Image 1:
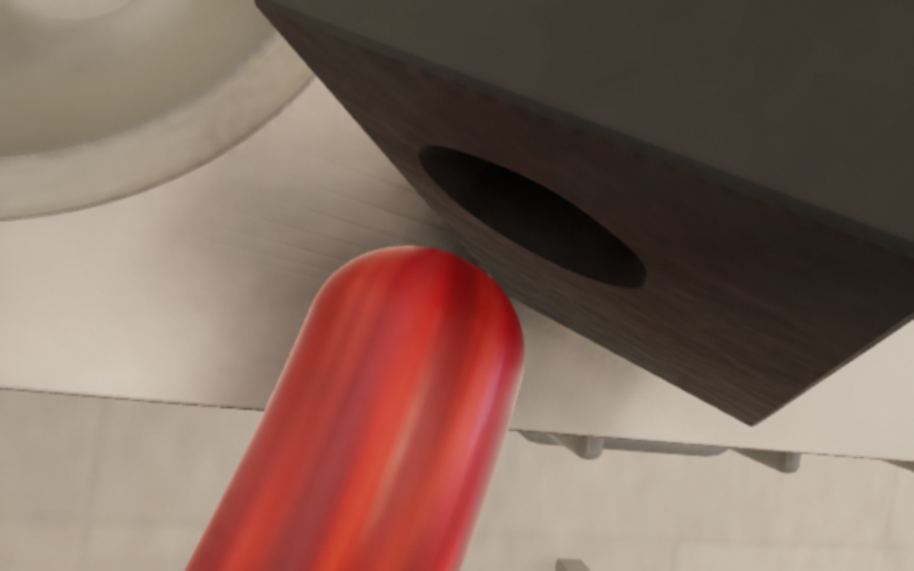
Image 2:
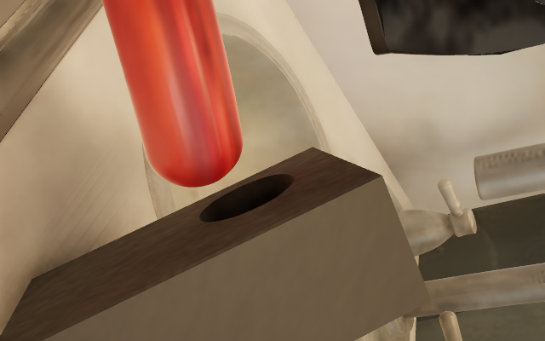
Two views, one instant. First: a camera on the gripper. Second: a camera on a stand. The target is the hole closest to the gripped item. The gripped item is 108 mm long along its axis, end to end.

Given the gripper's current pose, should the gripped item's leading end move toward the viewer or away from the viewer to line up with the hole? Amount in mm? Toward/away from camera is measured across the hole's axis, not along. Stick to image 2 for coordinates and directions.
6.9 mm toward

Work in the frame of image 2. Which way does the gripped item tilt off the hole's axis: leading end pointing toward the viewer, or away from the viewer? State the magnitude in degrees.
6 degrees away

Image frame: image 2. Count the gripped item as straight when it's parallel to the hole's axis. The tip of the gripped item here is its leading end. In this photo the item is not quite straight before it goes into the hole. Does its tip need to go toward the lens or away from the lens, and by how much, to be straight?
Toward the lens, 6°

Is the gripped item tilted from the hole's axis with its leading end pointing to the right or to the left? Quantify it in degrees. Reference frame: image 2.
8 degrees left
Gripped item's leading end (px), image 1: x=464, y=265
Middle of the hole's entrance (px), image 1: x=528, y=221
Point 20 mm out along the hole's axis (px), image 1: x=431, y=382
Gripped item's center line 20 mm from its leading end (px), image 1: x=383, y=411
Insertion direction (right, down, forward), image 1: [0.52, -0.85, 0.09]
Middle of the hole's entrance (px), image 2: x=246, y=196
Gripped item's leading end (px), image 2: x=207, y=182
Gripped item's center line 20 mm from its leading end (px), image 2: x=185, y=111
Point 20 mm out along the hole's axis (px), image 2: x=215, y=126
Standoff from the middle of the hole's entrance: 6.4 mm
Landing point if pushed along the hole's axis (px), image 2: x=216, y=203
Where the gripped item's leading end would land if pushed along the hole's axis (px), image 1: x=491, y=221

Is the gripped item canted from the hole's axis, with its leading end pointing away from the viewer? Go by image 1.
Yes

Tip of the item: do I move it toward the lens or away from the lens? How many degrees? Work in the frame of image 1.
Toward the lens, 10°

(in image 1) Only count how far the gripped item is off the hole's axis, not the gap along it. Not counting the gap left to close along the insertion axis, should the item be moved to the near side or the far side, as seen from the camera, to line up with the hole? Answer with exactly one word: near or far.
near

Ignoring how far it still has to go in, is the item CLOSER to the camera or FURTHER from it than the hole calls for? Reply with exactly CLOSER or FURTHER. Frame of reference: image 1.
FURTHER
